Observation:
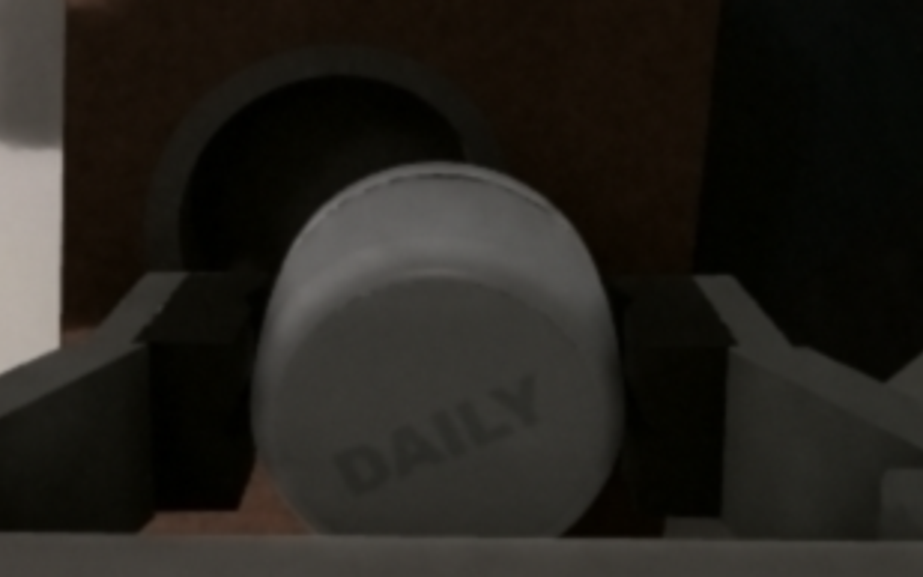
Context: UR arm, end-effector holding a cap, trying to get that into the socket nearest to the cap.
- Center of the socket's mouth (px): [336, 223]
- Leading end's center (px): [438, 312]
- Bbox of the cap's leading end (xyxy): [277, 161, 599, 450]
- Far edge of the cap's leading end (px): [468, 449]
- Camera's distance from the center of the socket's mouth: 11.4 cm
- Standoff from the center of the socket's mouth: 21.8 mm
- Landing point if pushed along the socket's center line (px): [413, 237]
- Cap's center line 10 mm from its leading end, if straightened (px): [454, 359]
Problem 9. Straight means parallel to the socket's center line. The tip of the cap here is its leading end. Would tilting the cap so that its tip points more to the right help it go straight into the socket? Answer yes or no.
no
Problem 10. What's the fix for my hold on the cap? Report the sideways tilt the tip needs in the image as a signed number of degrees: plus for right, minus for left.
-11°
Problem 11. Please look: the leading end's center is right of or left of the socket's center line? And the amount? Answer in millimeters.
Right, 10.9 mm
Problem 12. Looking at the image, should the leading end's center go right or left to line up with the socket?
Left
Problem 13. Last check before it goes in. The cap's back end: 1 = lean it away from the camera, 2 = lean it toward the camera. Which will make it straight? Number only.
2
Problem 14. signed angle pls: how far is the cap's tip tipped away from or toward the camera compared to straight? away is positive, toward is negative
-3°
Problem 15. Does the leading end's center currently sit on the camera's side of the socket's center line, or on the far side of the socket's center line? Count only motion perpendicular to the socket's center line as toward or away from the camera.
Far side
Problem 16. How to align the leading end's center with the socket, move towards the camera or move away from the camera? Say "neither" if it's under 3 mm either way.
Towards
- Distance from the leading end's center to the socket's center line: 12.1 mm
